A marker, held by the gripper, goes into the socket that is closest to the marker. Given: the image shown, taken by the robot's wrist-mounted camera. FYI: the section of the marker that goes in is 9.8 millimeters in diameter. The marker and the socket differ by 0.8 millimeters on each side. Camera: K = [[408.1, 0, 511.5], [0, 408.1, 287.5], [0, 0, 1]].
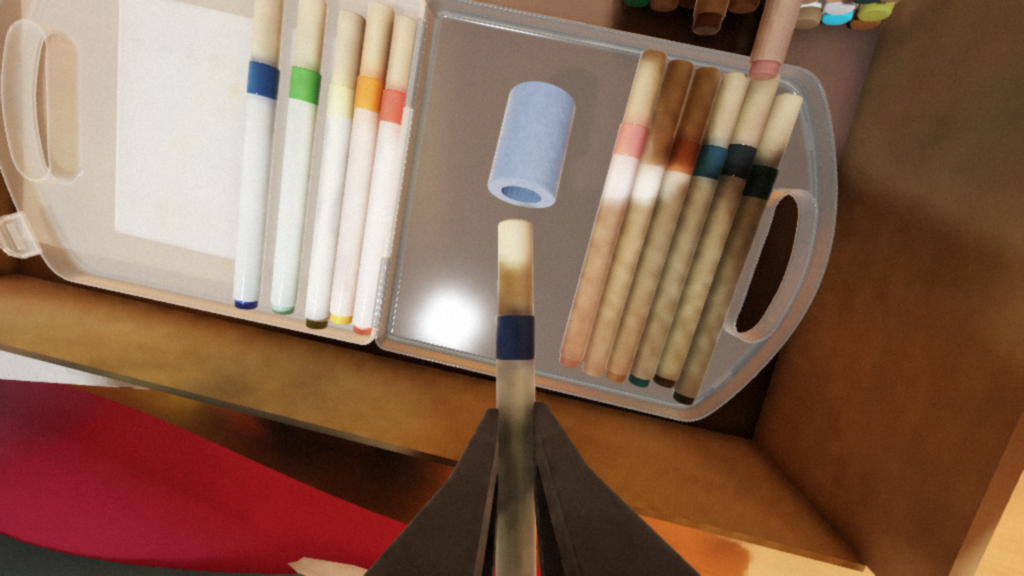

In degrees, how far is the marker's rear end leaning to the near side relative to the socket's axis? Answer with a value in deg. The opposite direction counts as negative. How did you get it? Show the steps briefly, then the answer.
If it were straight, the marker would be seen about 74° from end-on
It's seen about 75° from end-on
Its rear end leans 75 - 74 = 1° to the far side, so its leading end points to the near side
So: -1
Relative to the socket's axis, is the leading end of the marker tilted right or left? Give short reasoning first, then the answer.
Leading end at (515, 222)
50 mm back along its center line: (515, 403)
If it were straight, that would be at (474, 399)
The difference has a component of 41.0 px right
At about 3.72 px/mm, that's 41.0 / 3.72 = 11.0 mm
Its rear end leans asin(11.0 / 50) = 13° that way, so its leading end points left
So: left
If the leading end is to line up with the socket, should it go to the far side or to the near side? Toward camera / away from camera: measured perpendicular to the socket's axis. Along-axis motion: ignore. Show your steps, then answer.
Leading end at (515, 222), socket at (521, 194)
Gap along the axis ≈ 7.3 mm
Pushed straight in, it lands at (521, 198)
Its miss has a component of 3.4 px to the far side
Scale that way ≈ 1.24 px/mm
Offset = 3.4 / 1.24 = 2.7 mm
So: near side
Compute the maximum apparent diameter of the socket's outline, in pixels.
41
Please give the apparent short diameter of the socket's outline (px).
15
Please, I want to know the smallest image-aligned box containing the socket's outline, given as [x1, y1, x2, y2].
[501, 185, 541, 203]
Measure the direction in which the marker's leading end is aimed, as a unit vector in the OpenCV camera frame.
[0.00, -1.00, 0.10]
